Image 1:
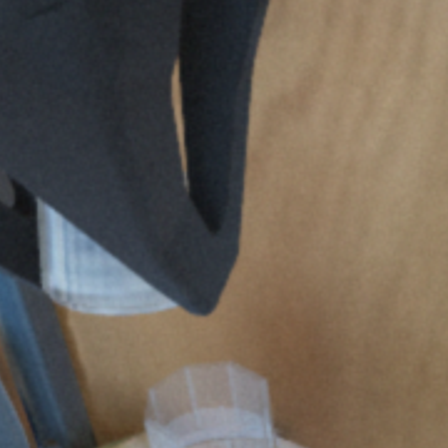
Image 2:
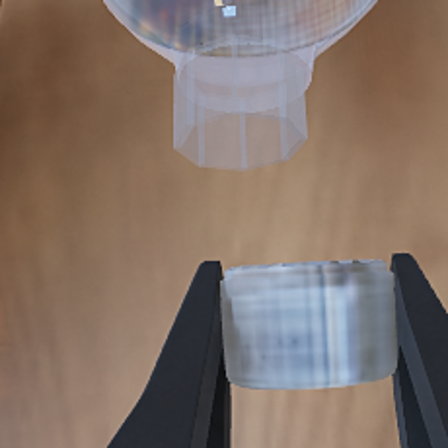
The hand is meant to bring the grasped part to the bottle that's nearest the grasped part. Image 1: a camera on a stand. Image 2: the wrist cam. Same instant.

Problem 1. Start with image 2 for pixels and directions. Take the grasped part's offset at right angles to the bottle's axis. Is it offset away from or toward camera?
Toward
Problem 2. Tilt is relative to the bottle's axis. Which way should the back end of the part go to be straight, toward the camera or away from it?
Toward the camera, by 16°.
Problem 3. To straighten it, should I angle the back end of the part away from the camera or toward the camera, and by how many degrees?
Toward the camera, 16 degrees
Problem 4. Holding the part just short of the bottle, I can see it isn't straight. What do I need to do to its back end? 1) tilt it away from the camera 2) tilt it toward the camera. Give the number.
2
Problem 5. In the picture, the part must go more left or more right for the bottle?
More left
